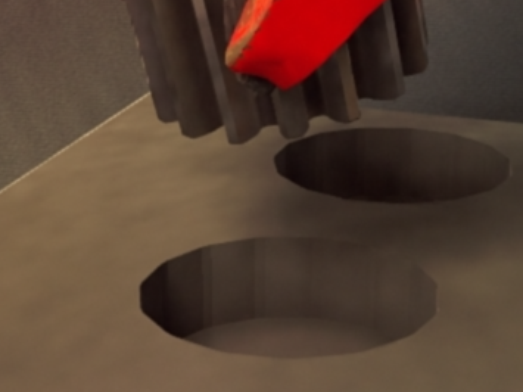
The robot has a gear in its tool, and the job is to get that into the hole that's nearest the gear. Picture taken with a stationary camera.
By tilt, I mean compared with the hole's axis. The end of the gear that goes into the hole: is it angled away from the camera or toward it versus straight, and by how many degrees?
Away from the camera, 9°
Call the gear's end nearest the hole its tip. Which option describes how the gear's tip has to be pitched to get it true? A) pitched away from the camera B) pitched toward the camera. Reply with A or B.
B
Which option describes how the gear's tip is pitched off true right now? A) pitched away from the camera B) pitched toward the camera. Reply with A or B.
A
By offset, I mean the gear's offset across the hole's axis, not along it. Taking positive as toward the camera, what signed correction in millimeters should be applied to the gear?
+7 mm
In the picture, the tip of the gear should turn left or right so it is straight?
left
